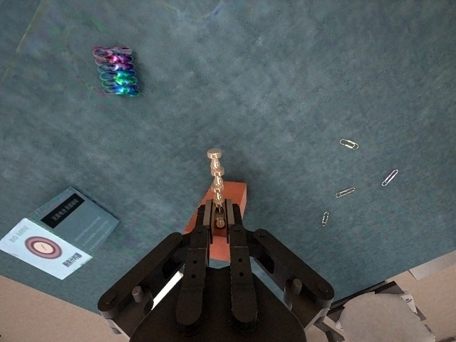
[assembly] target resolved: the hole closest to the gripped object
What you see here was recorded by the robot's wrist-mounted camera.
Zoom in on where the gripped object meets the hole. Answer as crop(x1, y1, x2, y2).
crop(150, 160, 250, 260)
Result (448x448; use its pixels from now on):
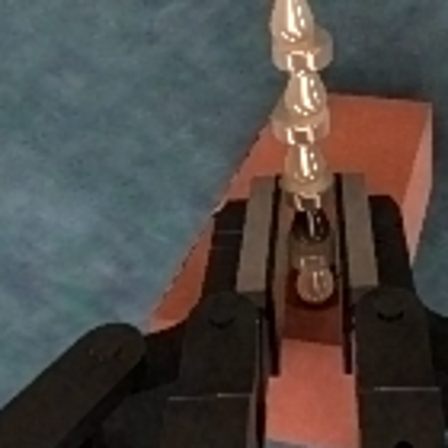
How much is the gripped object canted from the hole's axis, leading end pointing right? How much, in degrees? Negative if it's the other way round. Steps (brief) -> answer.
Leading end at (316, 293)
50 mm back along its center line: (301, 108)
If it were straight, that would be at (302, 104)
The difference has a component of 2.0 px left
At about 5.01 px/mm, that's 2.0 / 5.01 = 0.4 mm
Its rear end leans asin(0.4 / 50) = 0° that way
Answer: 0
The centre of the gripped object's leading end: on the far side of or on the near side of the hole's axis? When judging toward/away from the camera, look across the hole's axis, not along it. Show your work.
Leading end at (316, 293), hole at (316, 285)
Gap along the axis ≈ 0.2 mm
Pushed straight in, it lands at (316, 294)
Its miss has a component of 8.8 px to the near side
Scale that way ≈ 3.09 px/mm
Offset = 8.8 / 3.09 = 2.8 mm
Answer: Near side
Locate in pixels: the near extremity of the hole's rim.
(318, 309)
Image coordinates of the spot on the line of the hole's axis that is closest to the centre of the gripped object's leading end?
(316, 284)
